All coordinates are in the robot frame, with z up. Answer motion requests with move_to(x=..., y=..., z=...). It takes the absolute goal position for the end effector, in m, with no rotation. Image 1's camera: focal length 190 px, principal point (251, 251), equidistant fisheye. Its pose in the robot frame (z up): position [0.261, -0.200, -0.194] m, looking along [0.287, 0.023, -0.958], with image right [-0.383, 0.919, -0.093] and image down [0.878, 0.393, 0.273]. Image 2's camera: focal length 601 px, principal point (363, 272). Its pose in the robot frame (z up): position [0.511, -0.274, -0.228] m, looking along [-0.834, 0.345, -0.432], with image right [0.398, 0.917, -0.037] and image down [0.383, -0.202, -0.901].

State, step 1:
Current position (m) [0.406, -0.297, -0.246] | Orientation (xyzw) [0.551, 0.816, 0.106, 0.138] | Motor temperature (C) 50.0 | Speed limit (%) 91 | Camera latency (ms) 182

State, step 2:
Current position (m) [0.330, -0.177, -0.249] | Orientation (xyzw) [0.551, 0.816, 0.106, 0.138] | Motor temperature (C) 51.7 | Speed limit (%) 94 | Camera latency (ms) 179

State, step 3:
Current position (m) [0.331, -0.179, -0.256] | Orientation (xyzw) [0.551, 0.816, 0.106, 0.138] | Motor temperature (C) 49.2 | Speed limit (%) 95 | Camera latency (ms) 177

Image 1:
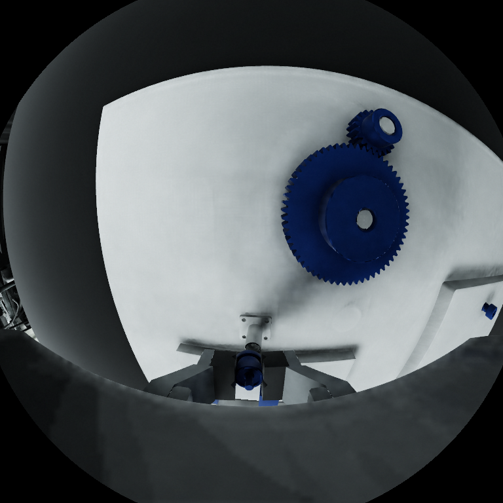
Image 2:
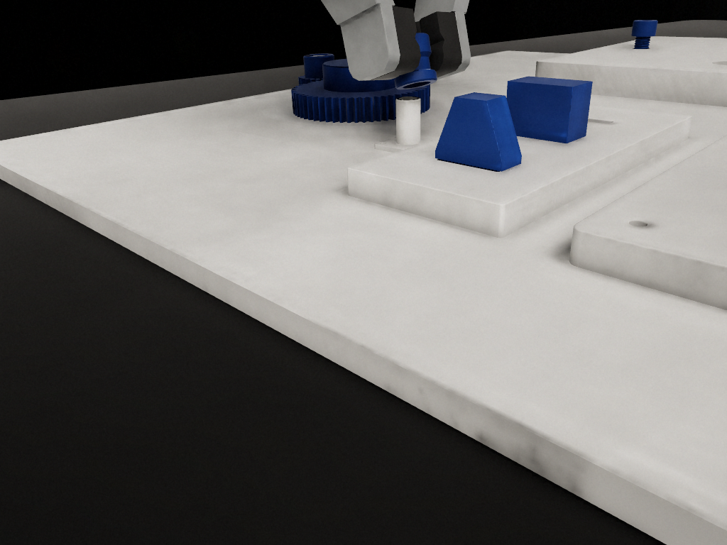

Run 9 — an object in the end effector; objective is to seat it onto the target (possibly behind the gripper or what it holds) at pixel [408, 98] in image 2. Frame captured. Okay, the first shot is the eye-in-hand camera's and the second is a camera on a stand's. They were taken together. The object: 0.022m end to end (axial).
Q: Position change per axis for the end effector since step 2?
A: [0.001, -0.002, -0.007]
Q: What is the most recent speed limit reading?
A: 95%
